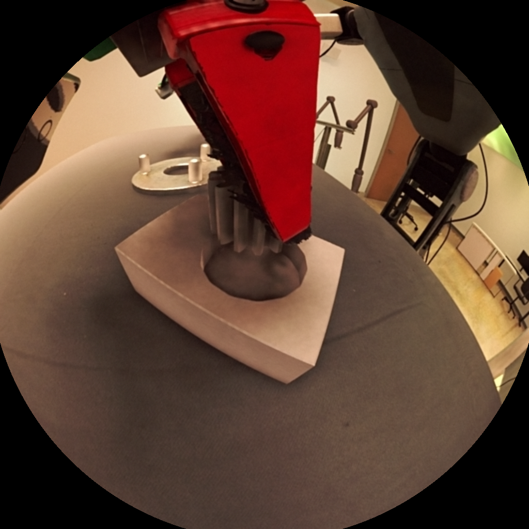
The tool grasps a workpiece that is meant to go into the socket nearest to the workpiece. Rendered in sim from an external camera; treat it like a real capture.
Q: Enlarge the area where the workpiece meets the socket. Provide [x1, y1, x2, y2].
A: [150, 110, 370, 330]
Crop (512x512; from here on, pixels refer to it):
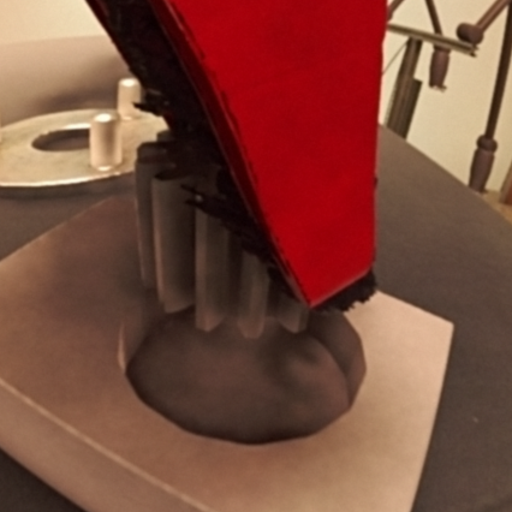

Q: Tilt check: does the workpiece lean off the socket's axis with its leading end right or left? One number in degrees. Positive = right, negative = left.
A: 3

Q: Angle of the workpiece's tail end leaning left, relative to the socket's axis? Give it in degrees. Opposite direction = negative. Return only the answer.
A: 3
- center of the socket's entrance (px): (244, 338)
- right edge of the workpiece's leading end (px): (348, 279)
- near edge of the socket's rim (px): (231, 443)
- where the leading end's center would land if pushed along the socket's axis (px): (245, 277)

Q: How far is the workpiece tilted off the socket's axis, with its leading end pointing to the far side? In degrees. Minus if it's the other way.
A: 2

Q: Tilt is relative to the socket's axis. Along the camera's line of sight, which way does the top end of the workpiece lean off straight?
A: Toward the camera
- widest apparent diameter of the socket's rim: 247 px
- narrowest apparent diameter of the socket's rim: 173 px
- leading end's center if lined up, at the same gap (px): (246, 328)
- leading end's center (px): (246, 267)

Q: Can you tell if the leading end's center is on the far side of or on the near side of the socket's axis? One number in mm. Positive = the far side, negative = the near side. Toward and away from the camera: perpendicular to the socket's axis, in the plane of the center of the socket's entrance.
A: 18.8

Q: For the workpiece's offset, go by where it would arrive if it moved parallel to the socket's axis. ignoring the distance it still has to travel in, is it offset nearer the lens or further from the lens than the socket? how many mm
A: further from the lens, 18.8 mm
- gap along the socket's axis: 2.5 mm
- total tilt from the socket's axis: 3°
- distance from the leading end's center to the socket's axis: 18.9 mm
